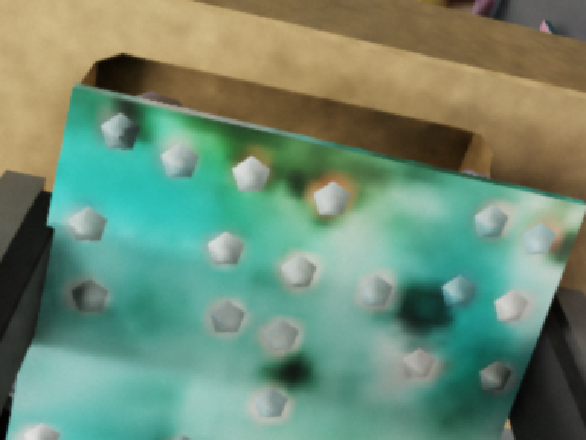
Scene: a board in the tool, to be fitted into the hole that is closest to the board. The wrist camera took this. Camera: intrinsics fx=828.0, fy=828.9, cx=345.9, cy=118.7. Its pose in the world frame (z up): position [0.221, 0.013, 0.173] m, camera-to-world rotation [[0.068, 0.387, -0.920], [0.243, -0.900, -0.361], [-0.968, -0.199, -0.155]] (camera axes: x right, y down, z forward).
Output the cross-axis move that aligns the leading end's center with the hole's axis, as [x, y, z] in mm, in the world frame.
[0.0, 0.0, 2.3]
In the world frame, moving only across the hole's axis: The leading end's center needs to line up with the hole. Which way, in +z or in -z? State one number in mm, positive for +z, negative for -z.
2
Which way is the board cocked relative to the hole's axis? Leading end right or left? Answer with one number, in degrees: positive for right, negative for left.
-2
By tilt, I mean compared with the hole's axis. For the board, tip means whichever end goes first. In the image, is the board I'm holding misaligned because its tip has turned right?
No
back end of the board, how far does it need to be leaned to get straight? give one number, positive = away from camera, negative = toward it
+12°
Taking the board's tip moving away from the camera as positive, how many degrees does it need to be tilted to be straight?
-12°
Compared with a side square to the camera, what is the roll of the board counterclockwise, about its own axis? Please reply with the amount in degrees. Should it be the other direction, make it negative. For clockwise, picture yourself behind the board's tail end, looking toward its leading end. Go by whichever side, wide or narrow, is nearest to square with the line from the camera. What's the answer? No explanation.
-17
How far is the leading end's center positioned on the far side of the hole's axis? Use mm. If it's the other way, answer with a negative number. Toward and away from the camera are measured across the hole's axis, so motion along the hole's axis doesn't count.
0
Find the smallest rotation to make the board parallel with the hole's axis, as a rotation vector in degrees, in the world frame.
[0, 0, -12]
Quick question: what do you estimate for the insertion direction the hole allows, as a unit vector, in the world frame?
[-0.99, 0.11, 0.00]
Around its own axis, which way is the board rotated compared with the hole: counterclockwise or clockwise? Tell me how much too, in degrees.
Clockwise, 2°
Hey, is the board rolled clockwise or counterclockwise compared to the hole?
Clockwise
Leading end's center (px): [284, 260]
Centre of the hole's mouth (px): [268, 221]
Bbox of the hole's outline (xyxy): [51, 45, 504, 359]
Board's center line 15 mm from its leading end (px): [287, 324]
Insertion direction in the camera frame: [-0.04, -0.48, 0.88]
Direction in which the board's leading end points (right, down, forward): [-0.09, -0.30, 0.95]
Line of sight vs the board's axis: 27°
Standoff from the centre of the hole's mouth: 7 mm
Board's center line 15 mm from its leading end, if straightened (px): [280, 348]
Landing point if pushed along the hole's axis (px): [285, 224]
